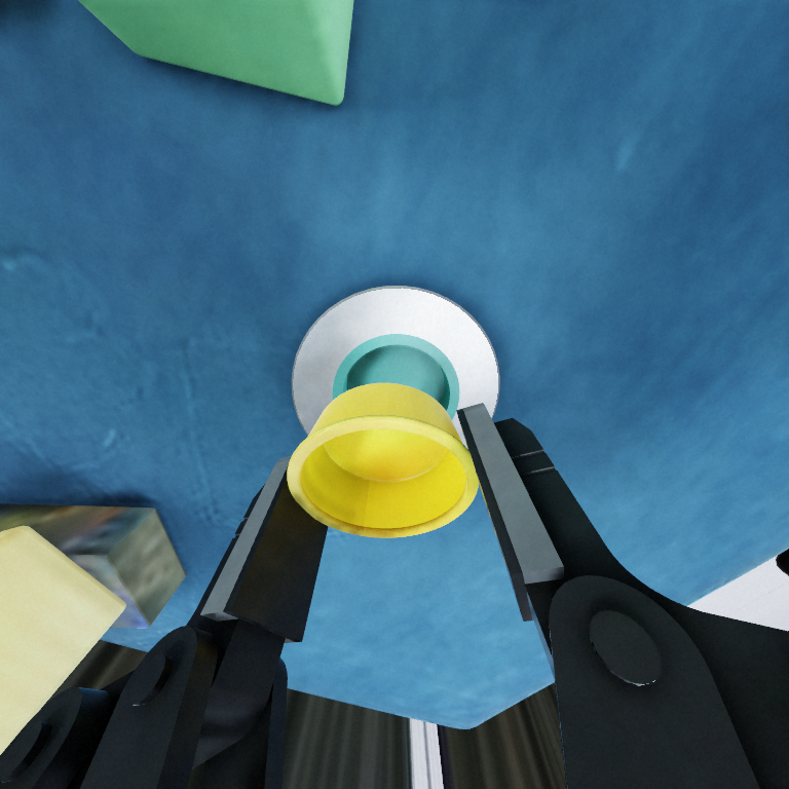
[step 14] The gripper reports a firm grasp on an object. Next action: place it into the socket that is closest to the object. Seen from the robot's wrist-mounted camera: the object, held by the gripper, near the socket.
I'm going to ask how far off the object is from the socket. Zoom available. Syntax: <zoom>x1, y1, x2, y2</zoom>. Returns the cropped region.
<zoom>260, 280, 540, 560</zoom>
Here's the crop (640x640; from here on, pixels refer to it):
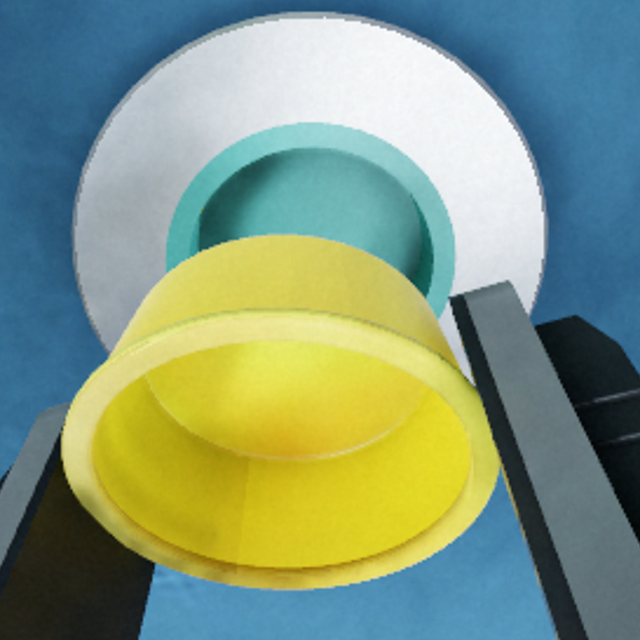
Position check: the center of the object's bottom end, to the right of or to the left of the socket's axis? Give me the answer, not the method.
Left
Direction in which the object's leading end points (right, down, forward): [0.00, -0.57, 0.82]
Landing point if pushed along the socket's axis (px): (289, 268)
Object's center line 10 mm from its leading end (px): (284, 419)
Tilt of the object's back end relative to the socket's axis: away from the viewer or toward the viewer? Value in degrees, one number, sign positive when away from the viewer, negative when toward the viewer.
+13
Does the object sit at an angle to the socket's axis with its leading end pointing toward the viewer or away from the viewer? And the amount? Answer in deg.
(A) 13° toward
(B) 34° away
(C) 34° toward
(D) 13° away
A
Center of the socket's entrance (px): (311, 270)
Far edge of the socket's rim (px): (312, 374)
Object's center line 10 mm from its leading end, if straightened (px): (286, 405)
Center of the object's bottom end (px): (287, 360)
